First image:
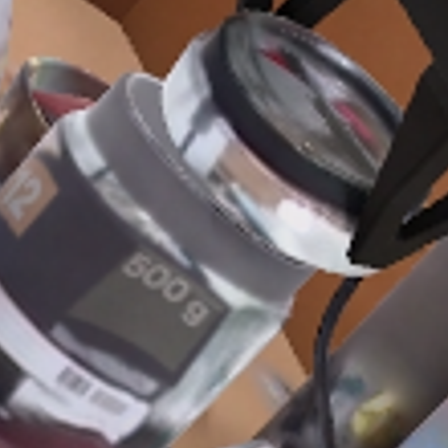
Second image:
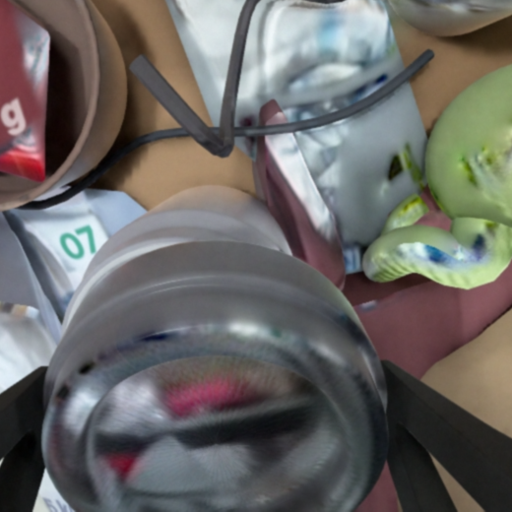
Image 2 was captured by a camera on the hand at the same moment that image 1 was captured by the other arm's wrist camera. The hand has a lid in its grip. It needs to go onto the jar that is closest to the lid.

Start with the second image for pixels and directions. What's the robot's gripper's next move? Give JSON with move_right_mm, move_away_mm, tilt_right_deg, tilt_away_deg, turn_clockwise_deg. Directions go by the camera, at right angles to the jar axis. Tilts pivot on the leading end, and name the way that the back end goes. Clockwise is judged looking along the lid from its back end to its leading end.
{"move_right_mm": -11.4, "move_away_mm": 7.2, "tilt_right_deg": -8, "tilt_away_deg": -11, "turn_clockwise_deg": 0}
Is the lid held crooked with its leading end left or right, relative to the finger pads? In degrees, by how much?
0 degrees
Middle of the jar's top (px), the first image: (227, 169)
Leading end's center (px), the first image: (283, 171)
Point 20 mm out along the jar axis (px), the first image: (269, 123)
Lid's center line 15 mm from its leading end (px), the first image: (309, 137)
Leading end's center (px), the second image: (215, 371)
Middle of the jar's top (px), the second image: (179, 359)
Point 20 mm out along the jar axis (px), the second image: (167, 397)
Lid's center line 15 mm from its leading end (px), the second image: (215, 415)
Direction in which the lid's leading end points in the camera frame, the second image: [-0.01, -0.41, 0.91]
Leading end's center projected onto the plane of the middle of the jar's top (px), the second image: (219, 348)
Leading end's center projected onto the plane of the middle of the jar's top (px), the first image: (255, 202)
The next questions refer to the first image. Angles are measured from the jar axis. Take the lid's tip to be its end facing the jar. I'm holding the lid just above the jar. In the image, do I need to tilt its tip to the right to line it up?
No
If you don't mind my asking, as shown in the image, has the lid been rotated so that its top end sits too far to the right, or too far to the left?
Its top end sits 5° too far to the left.
